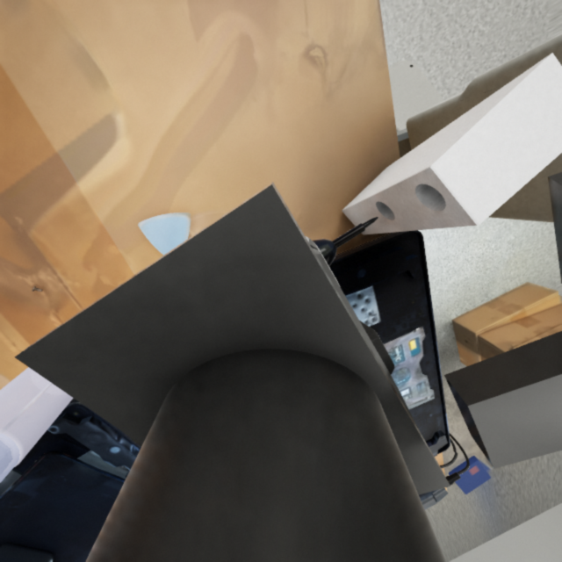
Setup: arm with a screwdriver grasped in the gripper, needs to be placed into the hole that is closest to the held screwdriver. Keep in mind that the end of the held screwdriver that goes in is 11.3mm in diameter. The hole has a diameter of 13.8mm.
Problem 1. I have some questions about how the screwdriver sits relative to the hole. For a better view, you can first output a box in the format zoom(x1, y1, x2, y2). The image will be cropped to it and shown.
zoom(300, 180, 410, 290)
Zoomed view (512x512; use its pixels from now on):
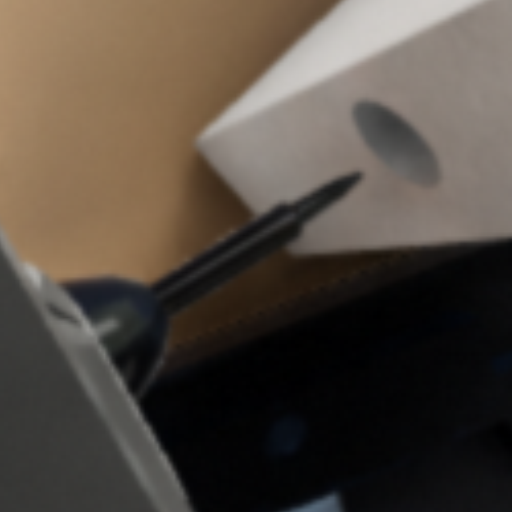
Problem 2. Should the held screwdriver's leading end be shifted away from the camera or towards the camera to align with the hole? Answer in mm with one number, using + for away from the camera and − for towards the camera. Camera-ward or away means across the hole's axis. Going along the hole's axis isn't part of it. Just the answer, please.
-2
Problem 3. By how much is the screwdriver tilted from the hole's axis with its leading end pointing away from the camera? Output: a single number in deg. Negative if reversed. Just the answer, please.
1.1
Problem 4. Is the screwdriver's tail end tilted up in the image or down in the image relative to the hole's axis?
Up
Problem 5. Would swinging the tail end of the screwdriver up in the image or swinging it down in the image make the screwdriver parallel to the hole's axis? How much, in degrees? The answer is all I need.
Down, 11.0 degrees
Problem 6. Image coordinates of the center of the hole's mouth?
[395, 144]
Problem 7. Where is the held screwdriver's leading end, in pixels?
[361, 173]
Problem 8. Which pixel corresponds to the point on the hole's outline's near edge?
[413, 127]
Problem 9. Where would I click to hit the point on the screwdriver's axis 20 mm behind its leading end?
[219, 263]
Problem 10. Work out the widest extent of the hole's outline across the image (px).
116 px
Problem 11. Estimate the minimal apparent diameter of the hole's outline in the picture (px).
46 px
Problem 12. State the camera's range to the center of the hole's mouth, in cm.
15.3 cm
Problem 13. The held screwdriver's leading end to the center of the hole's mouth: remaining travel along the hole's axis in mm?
4 mm
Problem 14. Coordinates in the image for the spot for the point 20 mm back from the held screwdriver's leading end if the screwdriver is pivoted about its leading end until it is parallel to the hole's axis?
[238, 288]
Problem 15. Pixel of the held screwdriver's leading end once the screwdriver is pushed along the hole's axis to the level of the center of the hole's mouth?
[388, 148]
